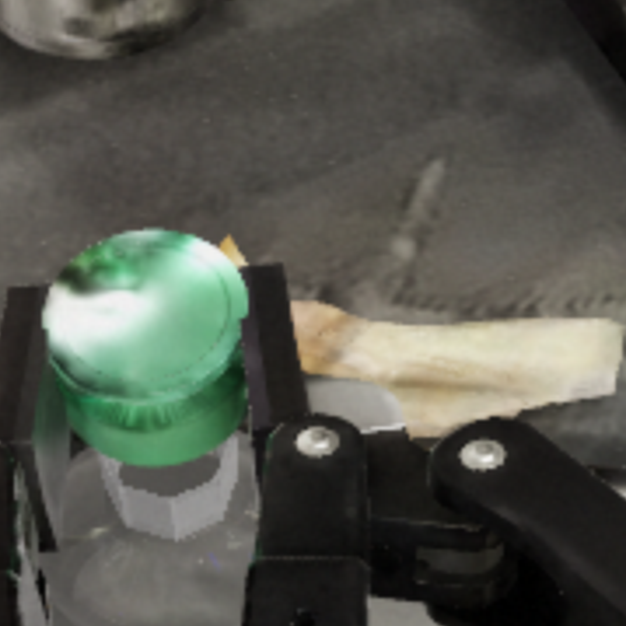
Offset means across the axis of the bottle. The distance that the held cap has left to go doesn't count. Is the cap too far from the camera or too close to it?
Too close to the camera, by 6 mm.
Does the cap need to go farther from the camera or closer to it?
Farther from the camera, by 6 mm.
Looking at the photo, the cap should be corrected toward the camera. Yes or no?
No
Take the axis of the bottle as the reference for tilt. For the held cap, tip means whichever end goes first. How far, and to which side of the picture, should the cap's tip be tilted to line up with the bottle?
3° to the left
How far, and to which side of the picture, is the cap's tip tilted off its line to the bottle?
3° to the right
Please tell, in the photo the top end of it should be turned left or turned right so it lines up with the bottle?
right
